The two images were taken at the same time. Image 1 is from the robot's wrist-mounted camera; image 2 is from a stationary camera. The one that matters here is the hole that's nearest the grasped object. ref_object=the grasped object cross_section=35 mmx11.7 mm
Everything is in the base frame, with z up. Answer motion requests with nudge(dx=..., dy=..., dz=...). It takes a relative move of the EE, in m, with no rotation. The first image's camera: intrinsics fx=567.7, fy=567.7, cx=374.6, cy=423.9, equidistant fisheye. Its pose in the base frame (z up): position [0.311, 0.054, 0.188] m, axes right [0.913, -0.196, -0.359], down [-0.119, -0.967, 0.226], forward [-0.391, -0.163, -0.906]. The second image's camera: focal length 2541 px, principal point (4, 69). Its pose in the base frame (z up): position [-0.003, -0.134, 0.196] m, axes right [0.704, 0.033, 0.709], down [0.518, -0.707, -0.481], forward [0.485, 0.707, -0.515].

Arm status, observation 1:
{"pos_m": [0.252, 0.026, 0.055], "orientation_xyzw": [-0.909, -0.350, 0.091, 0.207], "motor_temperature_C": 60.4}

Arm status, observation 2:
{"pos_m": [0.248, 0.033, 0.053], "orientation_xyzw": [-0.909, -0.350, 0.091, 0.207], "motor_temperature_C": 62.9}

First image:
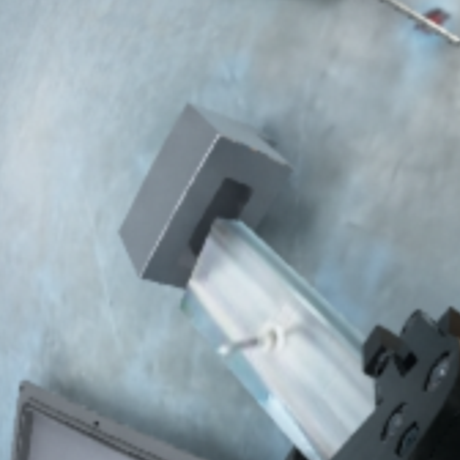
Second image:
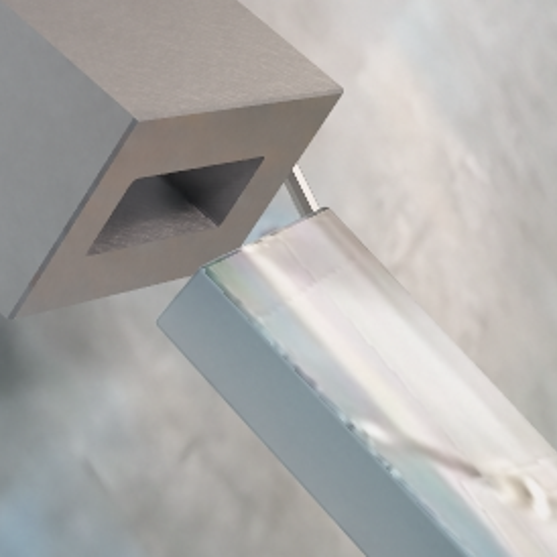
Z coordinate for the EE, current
0.053
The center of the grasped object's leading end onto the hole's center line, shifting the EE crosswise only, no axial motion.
nudge(dx=0.007, dy=0.004, dz=-0.004)
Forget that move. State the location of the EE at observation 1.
[0.252, 0.026, 0.055]
